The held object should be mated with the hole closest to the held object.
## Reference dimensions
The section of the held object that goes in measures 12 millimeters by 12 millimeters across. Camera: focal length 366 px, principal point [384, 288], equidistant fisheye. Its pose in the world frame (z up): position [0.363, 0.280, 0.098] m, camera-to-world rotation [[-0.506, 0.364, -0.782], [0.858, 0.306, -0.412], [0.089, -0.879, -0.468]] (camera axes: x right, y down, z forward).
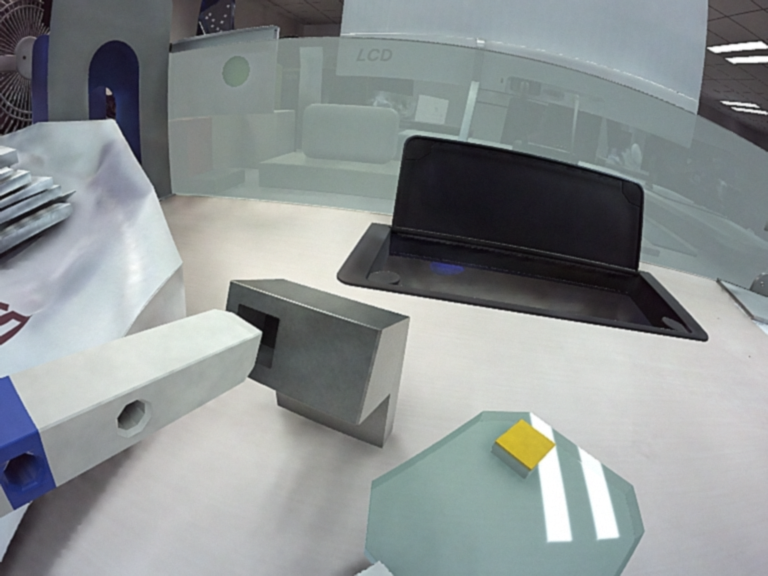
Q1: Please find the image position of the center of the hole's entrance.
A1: [254, 335]

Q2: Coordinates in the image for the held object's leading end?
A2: [243, 339]

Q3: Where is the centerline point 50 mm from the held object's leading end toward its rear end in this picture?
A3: [30, 432]

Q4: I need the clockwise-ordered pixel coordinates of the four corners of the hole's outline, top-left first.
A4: [238, 303], [279, 318], [271, 369], [231, 351]

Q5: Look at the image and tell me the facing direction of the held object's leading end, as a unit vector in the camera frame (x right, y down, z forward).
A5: [0.34, -0.16, 0.93]

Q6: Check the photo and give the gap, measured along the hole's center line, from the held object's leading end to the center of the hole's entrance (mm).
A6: 6.6 mm

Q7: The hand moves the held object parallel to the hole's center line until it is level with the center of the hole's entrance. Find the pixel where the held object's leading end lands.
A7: [260, 335]

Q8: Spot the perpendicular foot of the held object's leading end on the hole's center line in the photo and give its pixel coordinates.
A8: [236, 340]

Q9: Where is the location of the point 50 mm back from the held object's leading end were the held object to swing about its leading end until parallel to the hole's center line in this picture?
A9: [20, 389]

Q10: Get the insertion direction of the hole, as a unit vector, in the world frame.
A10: [-0.91, -0.14, -0.39]

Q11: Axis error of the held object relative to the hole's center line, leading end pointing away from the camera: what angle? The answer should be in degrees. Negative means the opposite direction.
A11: -4

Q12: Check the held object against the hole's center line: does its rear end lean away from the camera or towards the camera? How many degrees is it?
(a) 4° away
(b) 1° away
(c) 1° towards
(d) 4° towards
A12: a

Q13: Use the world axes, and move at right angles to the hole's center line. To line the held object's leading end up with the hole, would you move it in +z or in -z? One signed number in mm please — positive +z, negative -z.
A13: -0.7

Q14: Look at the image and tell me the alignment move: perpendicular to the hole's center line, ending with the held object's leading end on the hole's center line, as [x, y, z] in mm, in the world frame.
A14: [0.6, -1.7, -0.7]

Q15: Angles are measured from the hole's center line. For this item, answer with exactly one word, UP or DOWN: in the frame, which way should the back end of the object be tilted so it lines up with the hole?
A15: UP

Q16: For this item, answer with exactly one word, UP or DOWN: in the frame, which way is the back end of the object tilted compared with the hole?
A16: DOWN

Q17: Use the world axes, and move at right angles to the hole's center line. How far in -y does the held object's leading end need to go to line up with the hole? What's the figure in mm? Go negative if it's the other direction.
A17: +1.7

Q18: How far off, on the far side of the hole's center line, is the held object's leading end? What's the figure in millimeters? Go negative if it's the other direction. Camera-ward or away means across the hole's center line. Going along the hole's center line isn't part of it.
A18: -1.9

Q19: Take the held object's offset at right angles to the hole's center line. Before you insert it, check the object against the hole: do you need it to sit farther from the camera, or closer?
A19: Farther

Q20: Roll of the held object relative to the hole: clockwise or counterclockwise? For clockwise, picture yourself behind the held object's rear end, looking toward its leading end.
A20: Clockwise

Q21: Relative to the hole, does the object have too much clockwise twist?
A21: Yes.
